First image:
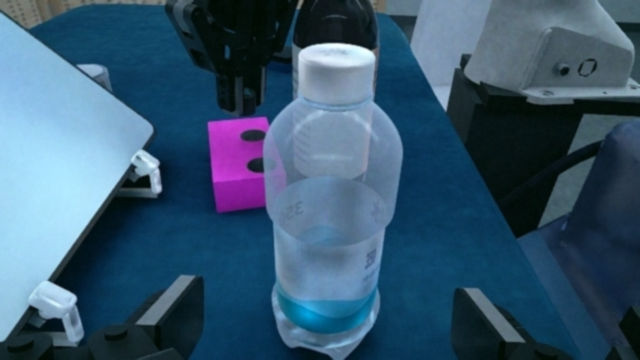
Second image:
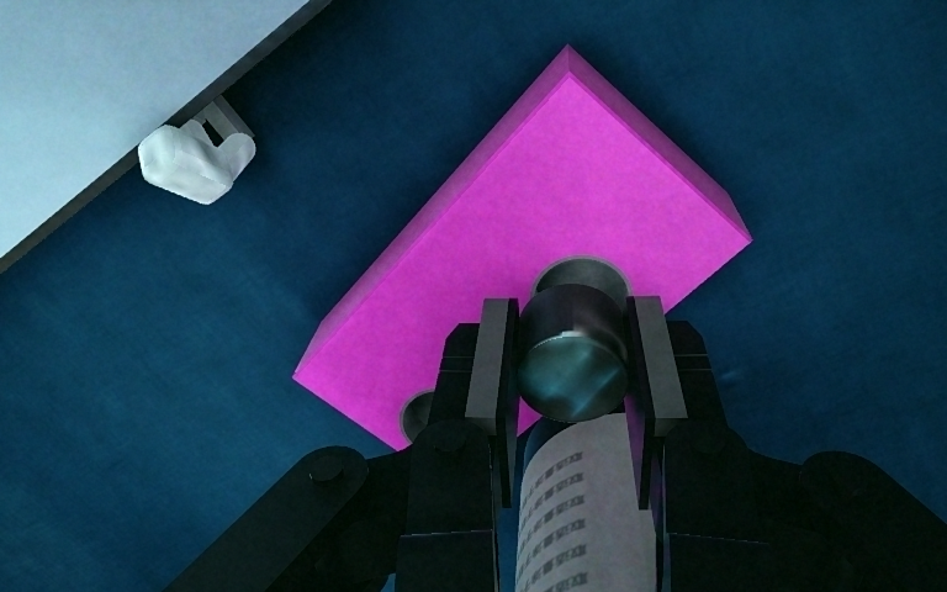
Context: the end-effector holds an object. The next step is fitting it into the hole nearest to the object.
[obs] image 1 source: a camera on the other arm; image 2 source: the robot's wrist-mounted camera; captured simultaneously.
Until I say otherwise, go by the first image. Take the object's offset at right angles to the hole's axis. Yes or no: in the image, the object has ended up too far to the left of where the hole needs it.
Yes
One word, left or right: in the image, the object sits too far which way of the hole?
left
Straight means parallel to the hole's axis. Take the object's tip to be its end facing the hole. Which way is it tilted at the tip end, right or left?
left
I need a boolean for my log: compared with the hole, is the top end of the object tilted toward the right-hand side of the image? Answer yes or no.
yes
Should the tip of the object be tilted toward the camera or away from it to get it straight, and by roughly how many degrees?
Toward the camera, 2.8°
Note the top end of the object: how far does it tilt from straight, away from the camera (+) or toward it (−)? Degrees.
-2.8°
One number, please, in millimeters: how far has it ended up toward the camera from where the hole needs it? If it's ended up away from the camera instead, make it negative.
-2.7 mm
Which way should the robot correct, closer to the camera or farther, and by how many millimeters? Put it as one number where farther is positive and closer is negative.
-2.7 mm
